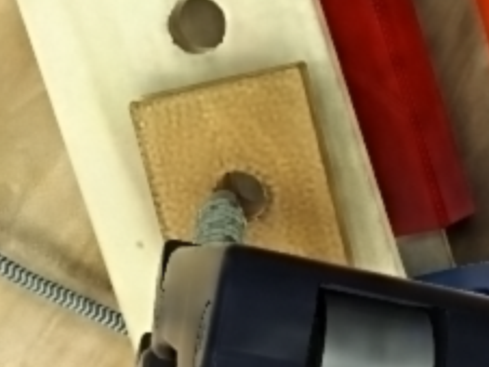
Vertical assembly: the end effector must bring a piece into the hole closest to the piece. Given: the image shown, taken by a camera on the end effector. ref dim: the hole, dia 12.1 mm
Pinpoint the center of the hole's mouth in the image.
(239, 198)
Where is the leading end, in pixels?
(223, 203)
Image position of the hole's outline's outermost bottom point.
(238, 223)
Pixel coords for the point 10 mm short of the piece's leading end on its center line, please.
(220, 226)
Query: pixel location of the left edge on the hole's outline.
(213, 195)
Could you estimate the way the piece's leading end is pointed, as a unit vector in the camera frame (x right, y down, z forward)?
[0.13, -0.39, 0.91]
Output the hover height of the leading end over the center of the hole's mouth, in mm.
7.5 mm
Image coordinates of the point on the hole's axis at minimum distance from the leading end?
(232, 207)
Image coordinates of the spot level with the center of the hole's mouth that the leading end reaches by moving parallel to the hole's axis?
(231, 194)
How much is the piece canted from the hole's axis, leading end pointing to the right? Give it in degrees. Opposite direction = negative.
-9
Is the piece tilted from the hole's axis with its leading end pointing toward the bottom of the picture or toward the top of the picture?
Up
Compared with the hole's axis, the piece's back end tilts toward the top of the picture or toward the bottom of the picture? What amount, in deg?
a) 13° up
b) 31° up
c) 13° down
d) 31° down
c
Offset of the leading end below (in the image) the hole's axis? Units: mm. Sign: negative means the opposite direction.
-0.8
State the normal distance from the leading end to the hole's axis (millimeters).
2.1 mm
